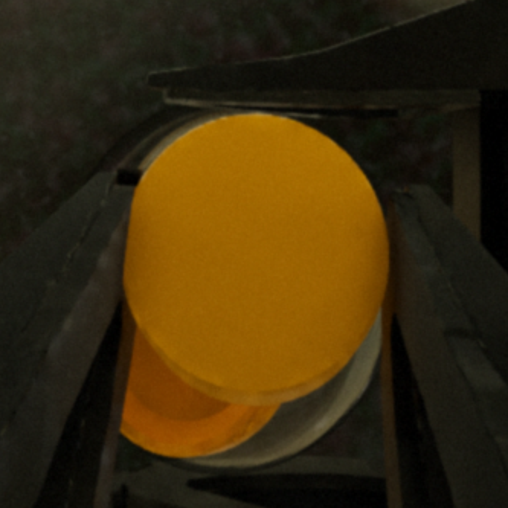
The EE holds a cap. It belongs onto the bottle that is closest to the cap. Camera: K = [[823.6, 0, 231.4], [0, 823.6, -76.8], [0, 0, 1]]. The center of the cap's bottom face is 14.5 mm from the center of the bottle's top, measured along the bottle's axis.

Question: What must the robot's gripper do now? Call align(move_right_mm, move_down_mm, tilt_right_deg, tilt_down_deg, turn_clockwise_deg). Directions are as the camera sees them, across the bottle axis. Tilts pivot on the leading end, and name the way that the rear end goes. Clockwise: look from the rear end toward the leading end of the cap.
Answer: align(-10.3, 12.2, -2, 16, 0)
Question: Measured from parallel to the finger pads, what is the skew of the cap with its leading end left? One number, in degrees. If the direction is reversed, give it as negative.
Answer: 0
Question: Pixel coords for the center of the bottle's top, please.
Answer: (181, 351)
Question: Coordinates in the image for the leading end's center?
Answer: (254, 264)
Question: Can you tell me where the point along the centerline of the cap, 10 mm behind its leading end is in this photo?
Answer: (254, 246)
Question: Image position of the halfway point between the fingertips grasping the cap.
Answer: (260, 222)
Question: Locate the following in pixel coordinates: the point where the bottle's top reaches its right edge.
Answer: (276, 352)
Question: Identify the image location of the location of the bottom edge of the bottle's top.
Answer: (179, 460)
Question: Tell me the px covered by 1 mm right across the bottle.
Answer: 7.5
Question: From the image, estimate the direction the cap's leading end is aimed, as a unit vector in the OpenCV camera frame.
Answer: [0.03, 0.54, 0.84]
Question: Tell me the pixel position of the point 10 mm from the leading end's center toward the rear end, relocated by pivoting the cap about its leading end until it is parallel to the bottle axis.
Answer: (250, 274)
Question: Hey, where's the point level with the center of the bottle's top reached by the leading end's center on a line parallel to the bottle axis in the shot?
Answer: (258, 252)
